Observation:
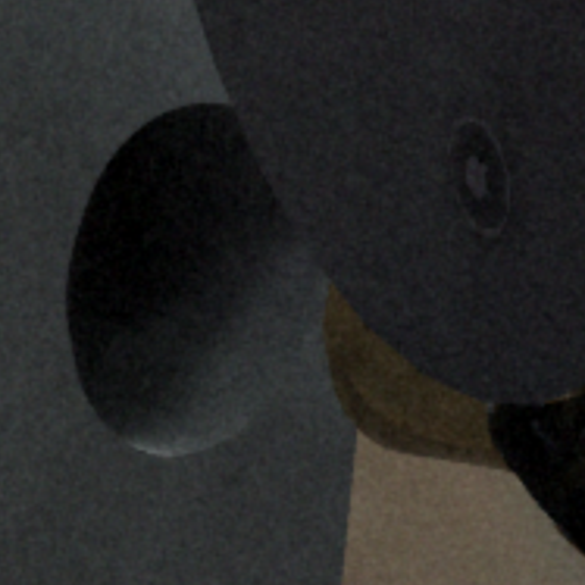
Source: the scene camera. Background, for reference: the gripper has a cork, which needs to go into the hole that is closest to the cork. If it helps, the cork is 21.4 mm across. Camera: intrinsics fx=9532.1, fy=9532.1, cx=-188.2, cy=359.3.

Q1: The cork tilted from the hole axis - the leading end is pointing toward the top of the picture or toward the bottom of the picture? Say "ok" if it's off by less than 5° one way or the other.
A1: ok
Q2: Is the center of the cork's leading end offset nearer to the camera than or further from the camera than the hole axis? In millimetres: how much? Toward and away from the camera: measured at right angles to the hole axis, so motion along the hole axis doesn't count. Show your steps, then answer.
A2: Leading end at (435, 307), hole at (194, 277)
Gap along the axis ≈ 19.5 mm
Pushed straight in, it lands at (241, 267)
Its miss has a component of 44.0 px further from the camera
Scale that way ≈ 9.36 px/mm
Offset = 44.0 / 9.36 = 4.7 mm
=> Further, 4.7 mm
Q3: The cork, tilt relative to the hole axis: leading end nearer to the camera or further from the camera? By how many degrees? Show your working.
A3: Leading end at (435, 307)
10 mm back along its center line: (526, 334)
If it were straight, that would be at (537, 329)
The difference has a component of 9.8 px nearer to the camera
At about 9.31 px/mm, that's 9.8 / 9.31 = 1.1 mm
Its back end leans asin(1.1 / 10) = 6° that way, so its leading end points further from the camera
=> Further, 6°
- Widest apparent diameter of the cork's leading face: 295 px
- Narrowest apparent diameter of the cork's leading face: 219 px
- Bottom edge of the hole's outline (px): (156, 455)
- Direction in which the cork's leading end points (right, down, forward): [-0.59, -0.19, 0.78]
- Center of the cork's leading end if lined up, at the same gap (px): (388, 318)
